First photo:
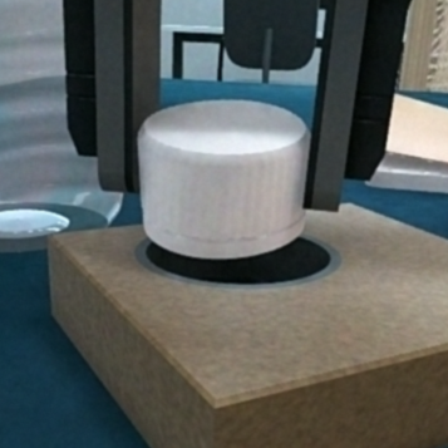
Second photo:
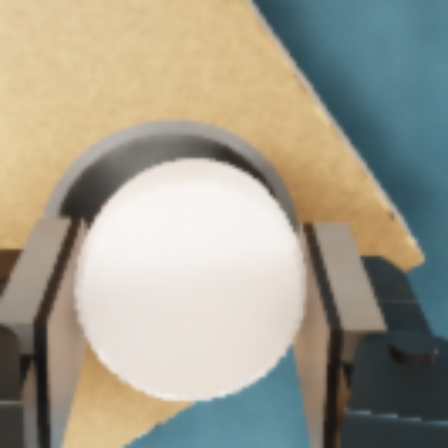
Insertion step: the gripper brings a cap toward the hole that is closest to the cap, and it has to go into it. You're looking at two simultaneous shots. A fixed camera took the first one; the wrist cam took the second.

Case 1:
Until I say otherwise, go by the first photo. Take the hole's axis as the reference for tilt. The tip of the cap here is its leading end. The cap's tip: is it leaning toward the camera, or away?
away

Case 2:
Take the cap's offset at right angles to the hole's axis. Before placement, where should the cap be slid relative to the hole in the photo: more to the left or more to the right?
It should be slid more to the right.

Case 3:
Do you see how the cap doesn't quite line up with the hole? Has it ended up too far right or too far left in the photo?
It's ended up too far left.
